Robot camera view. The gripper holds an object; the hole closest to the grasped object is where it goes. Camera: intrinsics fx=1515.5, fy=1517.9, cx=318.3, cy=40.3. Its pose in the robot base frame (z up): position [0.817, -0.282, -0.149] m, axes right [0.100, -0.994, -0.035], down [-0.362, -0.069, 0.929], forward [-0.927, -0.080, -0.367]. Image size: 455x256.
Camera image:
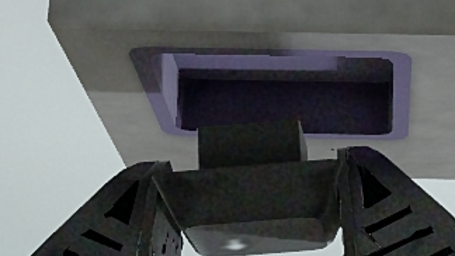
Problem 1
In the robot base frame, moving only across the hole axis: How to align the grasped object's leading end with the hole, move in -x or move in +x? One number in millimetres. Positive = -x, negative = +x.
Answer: 2.8
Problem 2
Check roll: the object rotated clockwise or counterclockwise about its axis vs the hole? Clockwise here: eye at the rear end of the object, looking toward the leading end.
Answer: Counterclockwise
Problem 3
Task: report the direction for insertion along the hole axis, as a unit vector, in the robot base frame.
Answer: [0.00, 0.00, -1.00]
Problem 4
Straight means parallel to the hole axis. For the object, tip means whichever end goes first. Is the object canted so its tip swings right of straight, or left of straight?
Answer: Left
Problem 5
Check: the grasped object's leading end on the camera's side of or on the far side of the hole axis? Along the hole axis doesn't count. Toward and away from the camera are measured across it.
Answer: Camera's side
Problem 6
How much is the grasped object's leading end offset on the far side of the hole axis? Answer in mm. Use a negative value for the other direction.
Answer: -2.9
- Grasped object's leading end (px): [253, 138]
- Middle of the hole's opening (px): [277, 97]
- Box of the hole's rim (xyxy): [146, 53, 393, 135]
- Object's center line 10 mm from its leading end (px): [258, 236]
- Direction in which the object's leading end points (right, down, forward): [-0.06, -0.93, 0.35]
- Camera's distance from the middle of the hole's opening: 15.6 cm
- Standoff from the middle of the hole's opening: 5.5 mm
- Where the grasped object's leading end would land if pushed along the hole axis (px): [256, 86]
